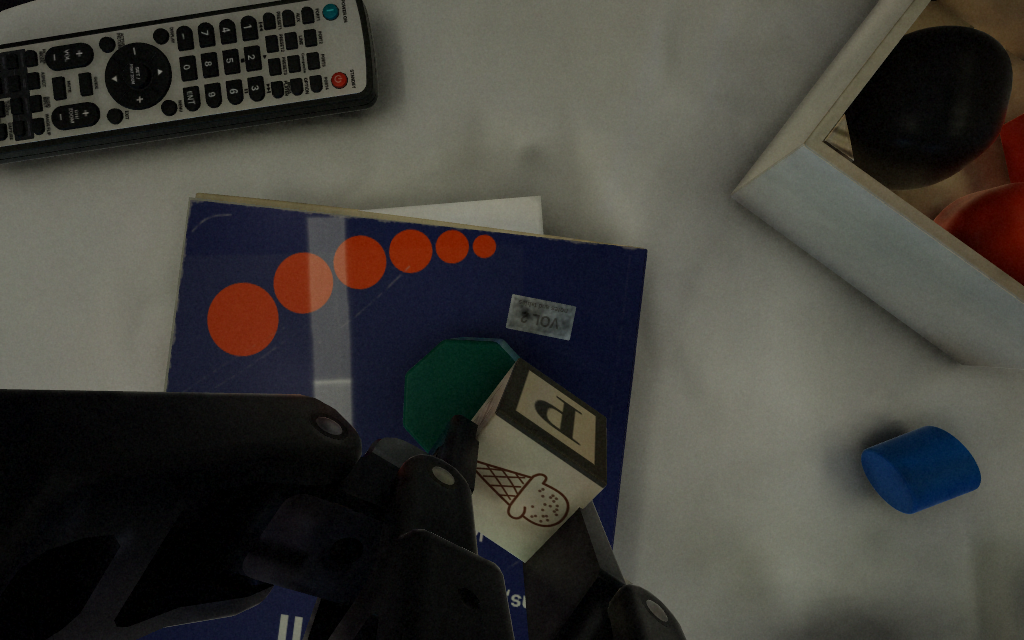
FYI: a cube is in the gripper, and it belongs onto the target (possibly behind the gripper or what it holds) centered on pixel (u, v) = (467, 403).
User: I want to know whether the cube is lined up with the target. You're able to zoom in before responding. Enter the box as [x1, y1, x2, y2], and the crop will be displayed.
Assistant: [240, 190, 690, 640]
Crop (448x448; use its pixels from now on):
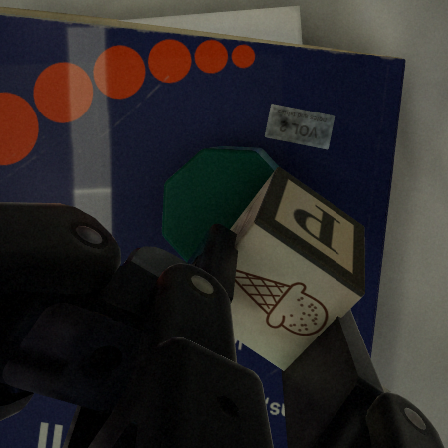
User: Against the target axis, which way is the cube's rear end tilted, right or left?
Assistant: left
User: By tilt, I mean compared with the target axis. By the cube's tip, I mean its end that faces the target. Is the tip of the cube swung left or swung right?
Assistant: It's swung right.
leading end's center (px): [290, 234]
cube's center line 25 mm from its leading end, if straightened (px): [290, 255]
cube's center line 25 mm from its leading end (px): [275, 291]
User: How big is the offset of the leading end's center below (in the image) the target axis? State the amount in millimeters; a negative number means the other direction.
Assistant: 4.8
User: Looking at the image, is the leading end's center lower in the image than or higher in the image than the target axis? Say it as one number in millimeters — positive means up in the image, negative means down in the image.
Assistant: -4.8
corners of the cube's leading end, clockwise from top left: [278, 165], [365, 226], [300, 297], [219, 242]
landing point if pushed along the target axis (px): [289, 229]
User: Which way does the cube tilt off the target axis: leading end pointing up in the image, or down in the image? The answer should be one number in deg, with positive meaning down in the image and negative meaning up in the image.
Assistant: -21
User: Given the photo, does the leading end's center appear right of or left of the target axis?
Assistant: right
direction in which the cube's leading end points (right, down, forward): [0.18, -0.33, 0.93]
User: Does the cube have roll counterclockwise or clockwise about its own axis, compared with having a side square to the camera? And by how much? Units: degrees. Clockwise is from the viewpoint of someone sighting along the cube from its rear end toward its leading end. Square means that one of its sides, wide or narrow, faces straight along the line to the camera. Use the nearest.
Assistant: clockwise, 22°
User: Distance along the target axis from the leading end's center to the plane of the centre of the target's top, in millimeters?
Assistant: Unclear from nearly end-on: probably 0 to 11 mm. A side view would settle it.
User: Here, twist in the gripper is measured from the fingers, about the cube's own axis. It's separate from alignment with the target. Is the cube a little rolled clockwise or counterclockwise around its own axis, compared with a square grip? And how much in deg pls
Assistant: 0°
